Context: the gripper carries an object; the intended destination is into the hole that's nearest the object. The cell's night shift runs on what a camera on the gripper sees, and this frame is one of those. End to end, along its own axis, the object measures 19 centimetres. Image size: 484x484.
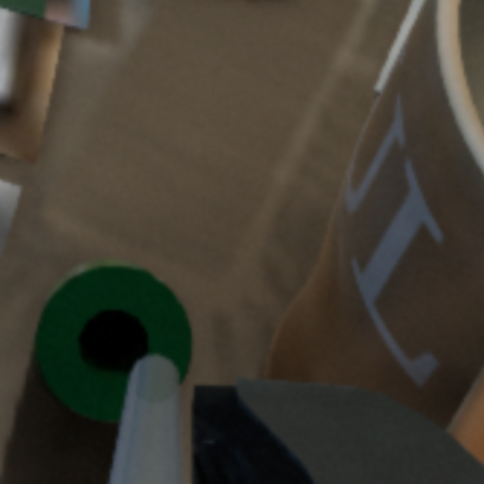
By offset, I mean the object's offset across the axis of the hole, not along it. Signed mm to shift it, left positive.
6 mm
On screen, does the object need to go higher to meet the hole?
Yes
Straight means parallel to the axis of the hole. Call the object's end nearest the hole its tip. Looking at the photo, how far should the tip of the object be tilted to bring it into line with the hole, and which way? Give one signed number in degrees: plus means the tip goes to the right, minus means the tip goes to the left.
-3°
